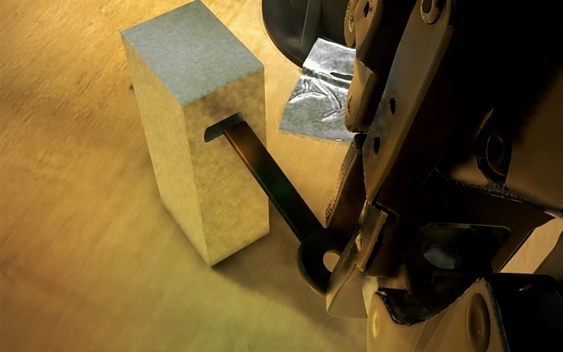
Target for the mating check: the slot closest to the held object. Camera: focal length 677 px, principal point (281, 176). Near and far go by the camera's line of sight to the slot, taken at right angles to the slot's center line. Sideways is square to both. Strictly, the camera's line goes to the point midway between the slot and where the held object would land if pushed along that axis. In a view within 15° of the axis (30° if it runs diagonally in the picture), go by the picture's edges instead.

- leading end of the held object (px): (233, 124)
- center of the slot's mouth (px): (223, 126)
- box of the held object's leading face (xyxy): [220, 119, 244, 130]
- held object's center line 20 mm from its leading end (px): (276, 183)
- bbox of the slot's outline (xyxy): [203, 111, 243, 142]
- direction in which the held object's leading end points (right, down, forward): [-0.58, -0.78, 0.22]
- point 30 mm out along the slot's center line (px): (287, 201)
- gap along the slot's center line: 2.0 mm
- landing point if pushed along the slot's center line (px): (229, 120)
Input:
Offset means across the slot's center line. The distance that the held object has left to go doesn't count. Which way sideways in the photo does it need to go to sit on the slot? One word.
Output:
left
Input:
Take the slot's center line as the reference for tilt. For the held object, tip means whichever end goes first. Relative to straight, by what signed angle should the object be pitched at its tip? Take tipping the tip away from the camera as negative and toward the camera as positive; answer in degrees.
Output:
-17.5°
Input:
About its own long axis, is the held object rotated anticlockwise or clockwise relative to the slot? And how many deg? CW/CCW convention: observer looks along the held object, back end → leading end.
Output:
13.4° clockwise
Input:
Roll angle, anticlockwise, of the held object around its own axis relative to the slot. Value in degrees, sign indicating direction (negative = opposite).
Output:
-13.4
